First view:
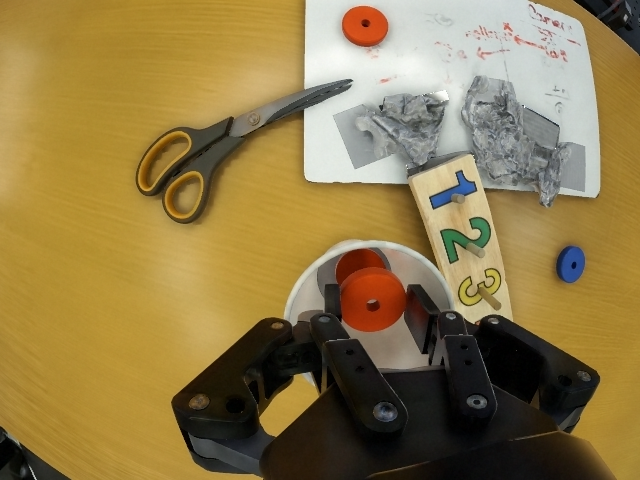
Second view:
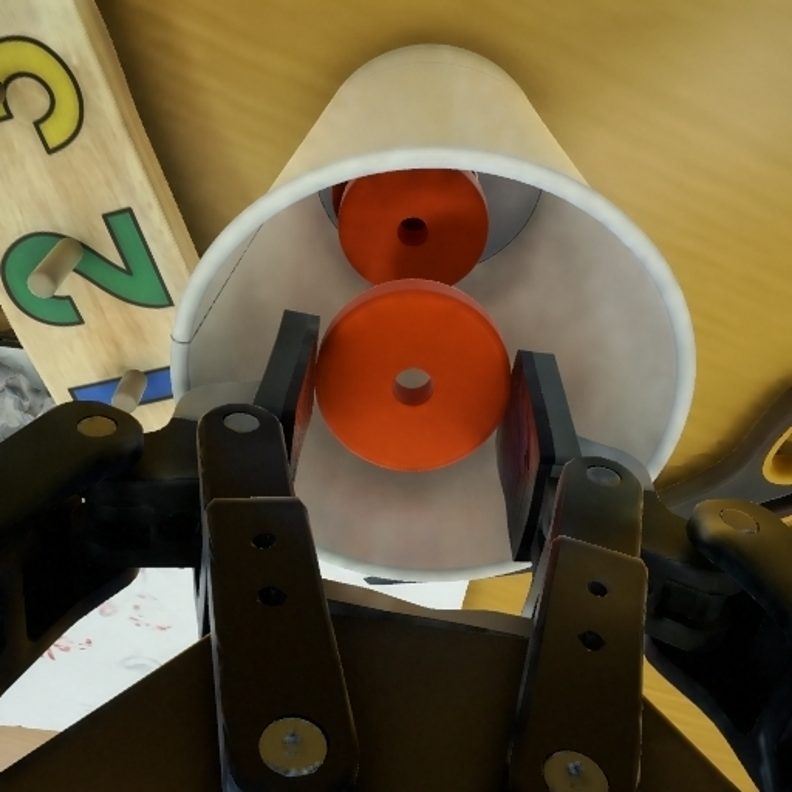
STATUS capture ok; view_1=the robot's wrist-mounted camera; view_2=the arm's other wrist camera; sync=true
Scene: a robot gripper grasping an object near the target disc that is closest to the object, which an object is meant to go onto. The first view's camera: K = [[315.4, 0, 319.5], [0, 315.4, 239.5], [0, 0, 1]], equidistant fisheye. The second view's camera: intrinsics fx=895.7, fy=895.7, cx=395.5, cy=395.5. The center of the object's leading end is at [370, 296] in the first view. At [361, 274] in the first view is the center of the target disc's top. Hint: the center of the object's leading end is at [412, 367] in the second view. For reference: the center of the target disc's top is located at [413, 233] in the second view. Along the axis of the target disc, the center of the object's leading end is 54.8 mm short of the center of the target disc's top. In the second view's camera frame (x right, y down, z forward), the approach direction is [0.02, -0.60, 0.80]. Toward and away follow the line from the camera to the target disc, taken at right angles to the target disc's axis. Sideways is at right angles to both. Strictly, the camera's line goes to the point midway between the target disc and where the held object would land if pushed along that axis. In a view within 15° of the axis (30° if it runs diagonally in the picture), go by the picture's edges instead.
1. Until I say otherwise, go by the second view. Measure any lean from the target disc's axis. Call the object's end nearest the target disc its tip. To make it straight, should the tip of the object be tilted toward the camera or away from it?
The tip should be tilted 12.2° toward the camera.
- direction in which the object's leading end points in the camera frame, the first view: [0.01, -0.36, 0.93]
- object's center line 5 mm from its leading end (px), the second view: [412, 377]
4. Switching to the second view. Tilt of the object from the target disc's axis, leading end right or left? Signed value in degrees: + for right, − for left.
-1.3
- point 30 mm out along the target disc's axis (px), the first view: [366, 286]
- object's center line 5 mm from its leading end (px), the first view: [371, 300]
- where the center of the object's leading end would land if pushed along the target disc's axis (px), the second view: [414, 240]
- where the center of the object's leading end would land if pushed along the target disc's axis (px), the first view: [360, 271]
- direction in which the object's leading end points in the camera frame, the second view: [0.00, -0.41, 0.91]
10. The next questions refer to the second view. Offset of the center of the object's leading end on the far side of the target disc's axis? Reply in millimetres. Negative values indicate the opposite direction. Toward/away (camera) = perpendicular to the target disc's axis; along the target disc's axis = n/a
2.1
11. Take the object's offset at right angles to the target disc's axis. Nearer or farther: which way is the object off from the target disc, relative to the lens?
Farther
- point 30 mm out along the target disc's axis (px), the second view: [412, 294]
